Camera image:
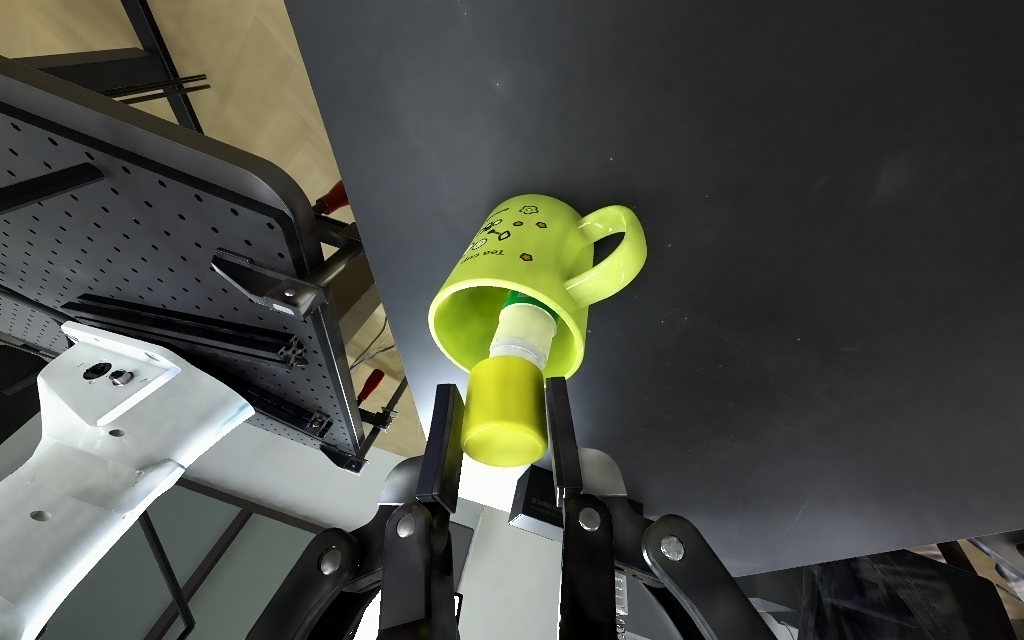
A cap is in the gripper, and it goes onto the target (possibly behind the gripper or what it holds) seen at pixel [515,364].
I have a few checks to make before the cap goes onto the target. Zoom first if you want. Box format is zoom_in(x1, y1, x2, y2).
zoom_in(400, 270, 580, 450)
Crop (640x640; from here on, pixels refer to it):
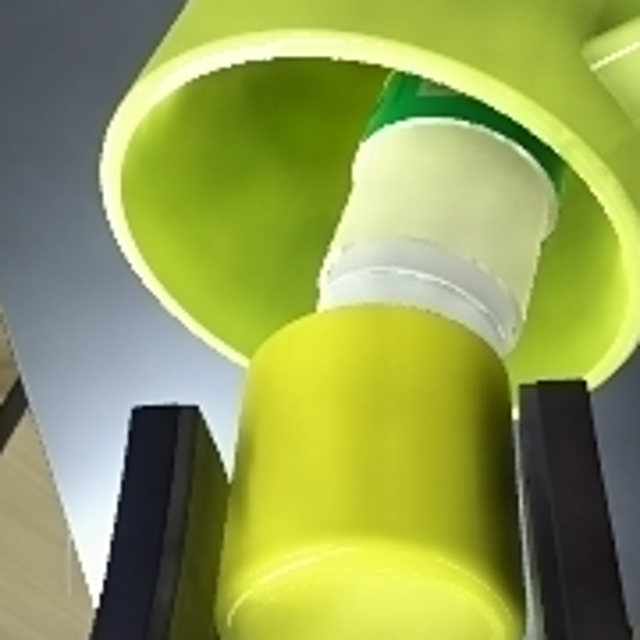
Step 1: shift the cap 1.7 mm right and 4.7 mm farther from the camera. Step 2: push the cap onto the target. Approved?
No. Swing the cap's back end 13 degrees left and 7 degrees farther from the camera, pivoting on its leading end. Then make that move, and guide it straight on.
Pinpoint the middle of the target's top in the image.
(409, 337)
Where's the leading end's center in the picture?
(377, 392)
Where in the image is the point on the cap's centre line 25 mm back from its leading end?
(371, 595)
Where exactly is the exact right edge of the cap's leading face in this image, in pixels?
(505, 410)
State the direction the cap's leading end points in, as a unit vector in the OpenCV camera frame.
[0.01, -0.65, 0.76]
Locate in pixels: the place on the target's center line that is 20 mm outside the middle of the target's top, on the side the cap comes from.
(367, 475)
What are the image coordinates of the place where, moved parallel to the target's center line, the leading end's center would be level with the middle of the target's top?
(403, 311)
